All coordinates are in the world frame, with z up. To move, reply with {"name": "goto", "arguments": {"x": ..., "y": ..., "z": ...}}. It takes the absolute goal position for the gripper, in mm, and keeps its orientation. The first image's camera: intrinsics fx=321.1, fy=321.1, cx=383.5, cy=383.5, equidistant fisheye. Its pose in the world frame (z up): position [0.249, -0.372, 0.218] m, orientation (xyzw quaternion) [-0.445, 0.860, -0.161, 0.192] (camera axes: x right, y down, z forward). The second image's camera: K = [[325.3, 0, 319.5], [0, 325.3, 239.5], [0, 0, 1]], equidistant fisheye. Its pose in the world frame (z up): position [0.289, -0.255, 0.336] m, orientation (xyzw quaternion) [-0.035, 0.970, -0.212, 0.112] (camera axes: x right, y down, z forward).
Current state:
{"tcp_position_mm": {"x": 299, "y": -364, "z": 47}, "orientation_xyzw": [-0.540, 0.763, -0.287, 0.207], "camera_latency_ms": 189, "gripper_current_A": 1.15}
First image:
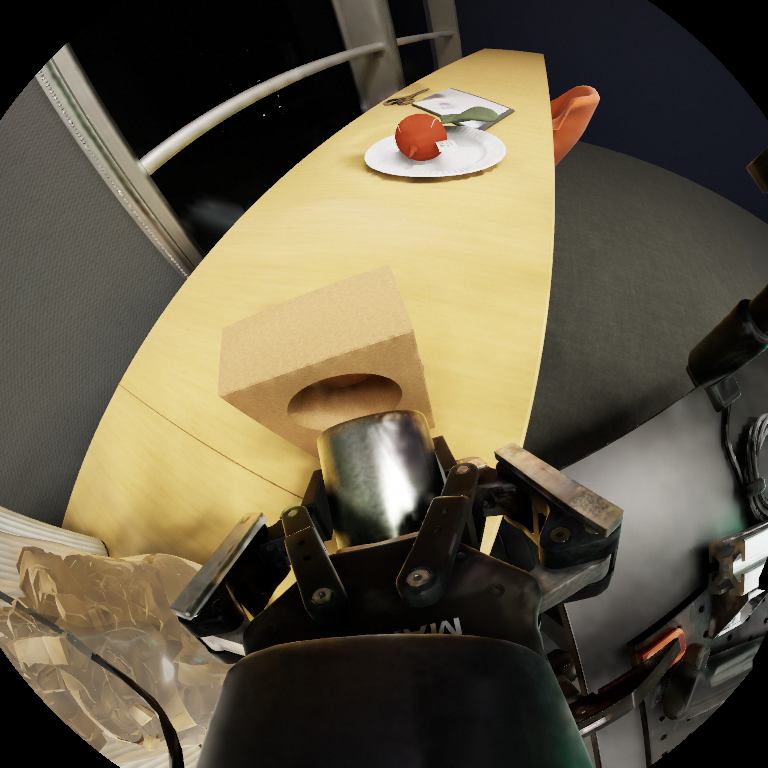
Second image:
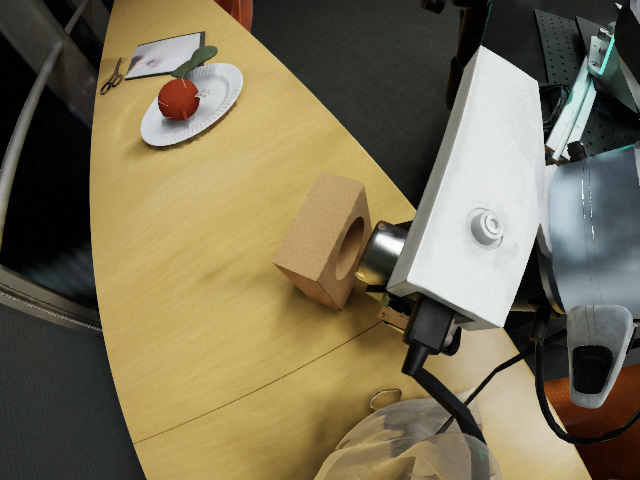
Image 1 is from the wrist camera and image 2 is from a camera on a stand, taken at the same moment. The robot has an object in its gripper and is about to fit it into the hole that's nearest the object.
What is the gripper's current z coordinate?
47

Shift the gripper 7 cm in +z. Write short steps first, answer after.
Now at {"x": 299, "y": -364, "z": 47}
Move by {"x": 0, "y": 0, "z": 70}
x: 299 + 0 = 299
y: -364 + 0 = -364
z: 47 + 70 = 117
So: {"name": "goto", "arguments": {"x": 299, "y": -364, "z": 117}}
